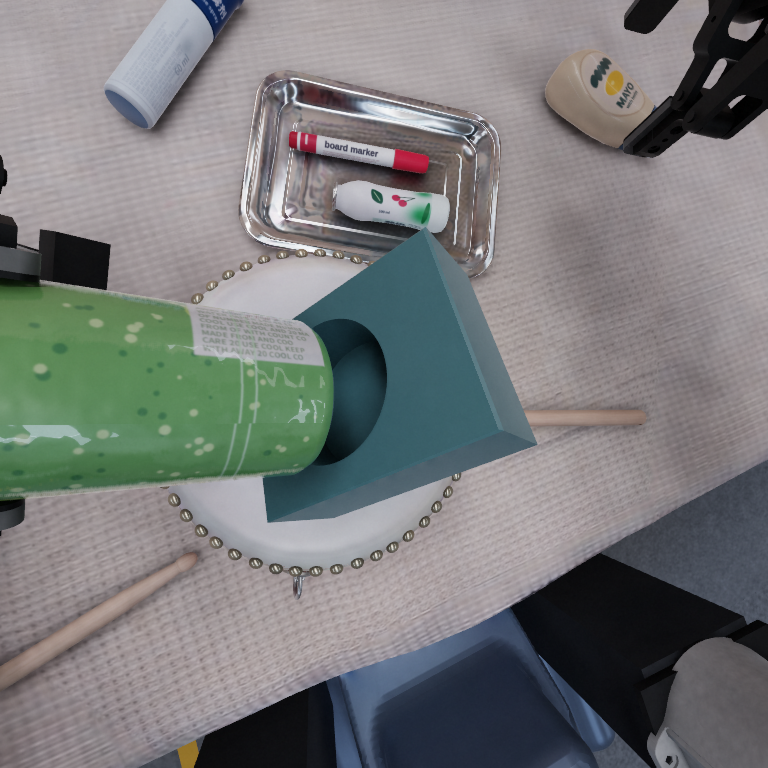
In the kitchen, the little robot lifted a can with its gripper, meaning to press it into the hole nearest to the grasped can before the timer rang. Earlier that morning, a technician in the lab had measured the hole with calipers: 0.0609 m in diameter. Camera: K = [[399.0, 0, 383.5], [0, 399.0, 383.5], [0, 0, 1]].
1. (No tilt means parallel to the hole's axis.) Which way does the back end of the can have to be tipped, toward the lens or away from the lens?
Toward the lens
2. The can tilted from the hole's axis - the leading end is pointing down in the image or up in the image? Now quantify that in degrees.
13 degrees up
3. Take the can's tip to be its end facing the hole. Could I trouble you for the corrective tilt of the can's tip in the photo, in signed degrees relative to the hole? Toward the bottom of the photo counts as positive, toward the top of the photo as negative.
+13°
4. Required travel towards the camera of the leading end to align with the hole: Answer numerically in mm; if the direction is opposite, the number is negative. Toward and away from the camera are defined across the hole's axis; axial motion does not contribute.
-3
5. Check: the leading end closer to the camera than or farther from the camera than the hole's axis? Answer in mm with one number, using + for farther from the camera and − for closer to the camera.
-3
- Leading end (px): (304, 397)
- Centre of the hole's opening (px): (324, 389)
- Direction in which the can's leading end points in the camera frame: [0.80, 0.05, 0.59]
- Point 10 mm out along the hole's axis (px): (307, 384)
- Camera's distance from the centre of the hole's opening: 16.5 cm
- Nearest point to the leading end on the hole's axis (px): (302, 382)
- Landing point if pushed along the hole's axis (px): (326, 403)
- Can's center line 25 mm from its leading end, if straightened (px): (250, 382)
